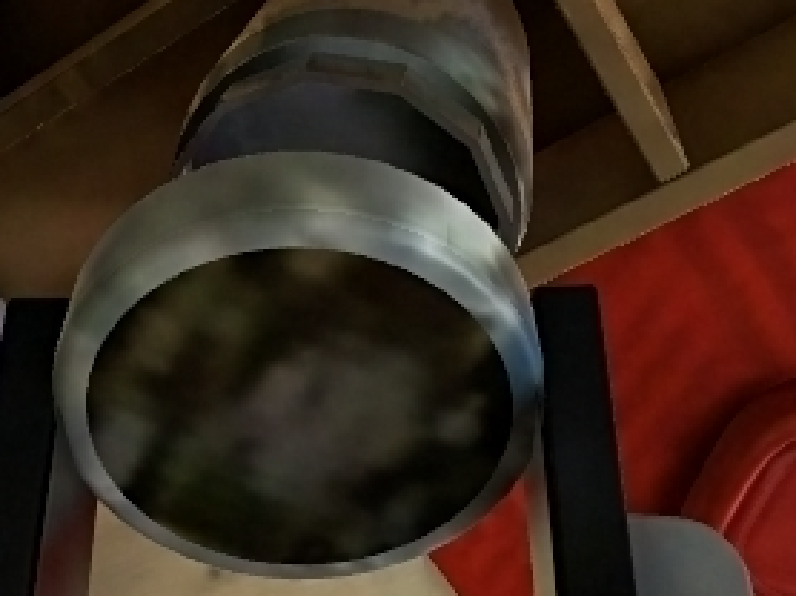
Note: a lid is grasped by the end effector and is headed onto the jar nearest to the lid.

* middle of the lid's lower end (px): (302, 351)
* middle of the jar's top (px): (334, 240)
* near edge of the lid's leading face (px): (368, 155)
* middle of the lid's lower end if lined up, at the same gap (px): (300, 349)
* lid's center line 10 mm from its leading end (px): (301, 410)
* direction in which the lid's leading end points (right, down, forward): [0.00, -0.60, 0.80]
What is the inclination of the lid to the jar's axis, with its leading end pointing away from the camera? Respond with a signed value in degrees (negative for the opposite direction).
-7
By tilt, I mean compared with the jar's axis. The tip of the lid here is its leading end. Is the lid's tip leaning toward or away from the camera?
It's leaning toward the camera.
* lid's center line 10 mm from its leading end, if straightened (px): (288, 398)
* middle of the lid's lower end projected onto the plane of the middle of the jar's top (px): (335, 241)
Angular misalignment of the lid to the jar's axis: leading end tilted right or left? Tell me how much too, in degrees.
left, 10°
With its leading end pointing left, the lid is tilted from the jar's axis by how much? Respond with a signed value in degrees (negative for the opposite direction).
10
